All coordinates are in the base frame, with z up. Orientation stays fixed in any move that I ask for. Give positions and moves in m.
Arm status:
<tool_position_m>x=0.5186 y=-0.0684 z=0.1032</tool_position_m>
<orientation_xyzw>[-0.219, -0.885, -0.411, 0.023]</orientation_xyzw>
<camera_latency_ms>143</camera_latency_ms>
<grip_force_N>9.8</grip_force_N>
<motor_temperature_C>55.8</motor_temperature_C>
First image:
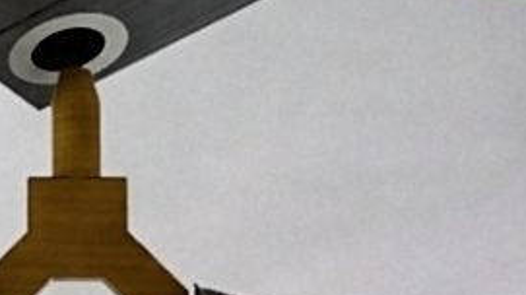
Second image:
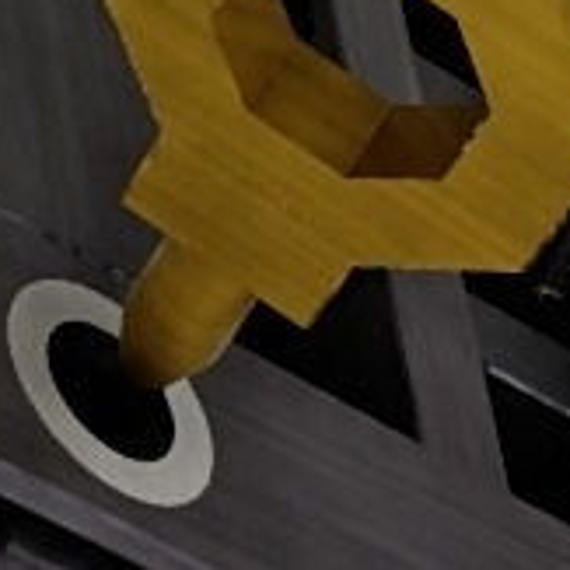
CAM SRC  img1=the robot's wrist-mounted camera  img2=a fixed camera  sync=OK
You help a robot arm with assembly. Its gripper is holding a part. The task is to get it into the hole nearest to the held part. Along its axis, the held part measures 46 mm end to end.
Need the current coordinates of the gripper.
x=0.5186 y=-0.0684 z=0.1032

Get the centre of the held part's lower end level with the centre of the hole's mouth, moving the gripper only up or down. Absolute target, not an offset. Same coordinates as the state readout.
x=0.5186 y=-0.0684 z=0.1002
